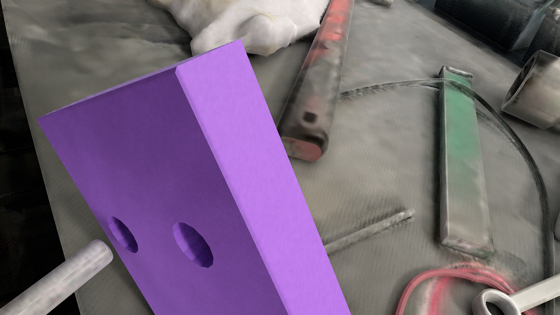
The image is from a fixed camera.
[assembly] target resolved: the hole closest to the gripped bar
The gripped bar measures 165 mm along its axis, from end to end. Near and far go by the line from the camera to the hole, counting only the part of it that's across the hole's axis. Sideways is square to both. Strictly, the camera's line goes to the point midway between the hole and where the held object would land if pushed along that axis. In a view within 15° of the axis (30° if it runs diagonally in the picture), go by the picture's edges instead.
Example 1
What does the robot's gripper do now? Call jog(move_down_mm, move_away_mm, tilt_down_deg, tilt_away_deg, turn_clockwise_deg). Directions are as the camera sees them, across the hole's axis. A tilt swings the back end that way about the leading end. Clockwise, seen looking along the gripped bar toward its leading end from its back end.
jog(-0.3, -3.2, -1, 5, 0)
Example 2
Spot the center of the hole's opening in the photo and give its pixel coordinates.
[122, 234]
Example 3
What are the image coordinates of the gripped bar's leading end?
[105, 248]
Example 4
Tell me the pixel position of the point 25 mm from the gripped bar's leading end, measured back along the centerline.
[32, 304]
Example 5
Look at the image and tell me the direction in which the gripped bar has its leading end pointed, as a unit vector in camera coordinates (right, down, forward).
[0.51, -0.46, 0.73]
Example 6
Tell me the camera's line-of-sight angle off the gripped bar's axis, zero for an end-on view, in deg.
69°
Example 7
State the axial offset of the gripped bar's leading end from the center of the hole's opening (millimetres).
6 mm
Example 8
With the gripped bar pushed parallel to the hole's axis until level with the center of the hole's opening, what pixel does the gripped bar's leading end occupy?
[120, 237]
